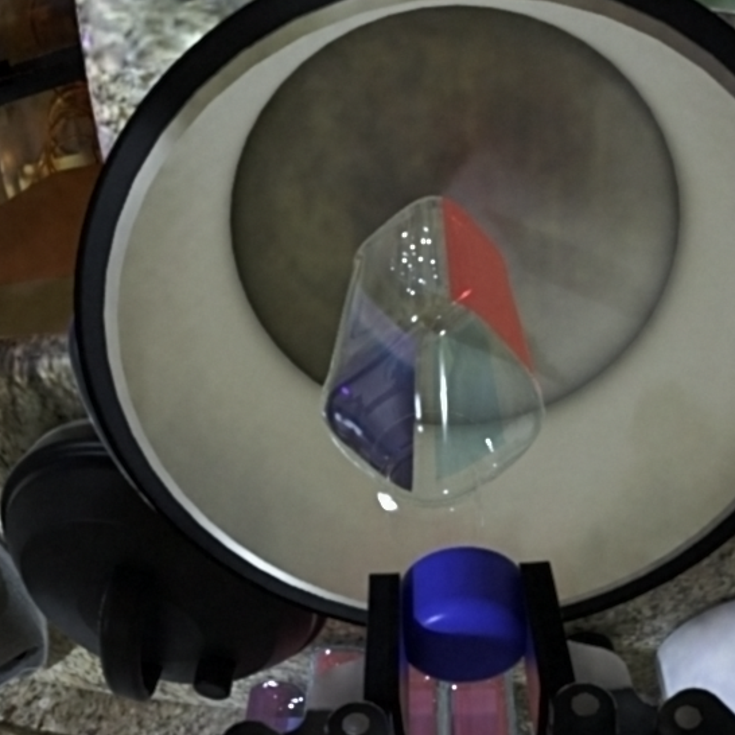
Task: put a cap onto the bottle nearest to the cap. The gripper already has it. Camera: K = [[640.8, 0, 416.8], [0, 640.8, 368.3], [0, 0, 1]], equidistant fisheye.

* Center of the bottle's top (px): (435, 523)
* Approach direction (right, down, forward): [0.01, -0.54, 0.84]
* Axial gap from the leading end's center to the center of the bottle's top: 17 mm
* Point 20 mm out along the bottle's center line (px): (436, 583)
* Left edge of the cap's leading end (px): (400, 592)

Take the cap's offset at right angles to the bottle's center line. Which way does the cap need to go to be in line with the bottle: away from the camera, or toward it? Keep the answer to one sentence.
It needs to go toward the camera.

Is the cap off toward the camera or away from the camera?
away from the camera
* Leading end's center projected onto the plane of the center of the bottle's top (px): (460, 541)
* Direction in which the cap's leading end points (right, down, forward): [0.02, -0.46, 0.89]
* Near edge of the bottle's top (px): (433, 488)
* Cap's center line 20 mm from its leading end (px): (465, 653)
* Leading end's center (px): (462, 590)
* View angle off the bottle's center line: 47°

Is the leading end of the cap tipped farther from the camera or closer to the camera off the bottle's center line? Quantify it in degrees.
Farther, 6°

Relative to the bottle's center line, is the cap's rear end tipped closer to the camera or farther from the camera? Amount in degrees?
Closer, 6°
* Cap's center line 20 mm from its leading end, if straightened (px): (466, 658)
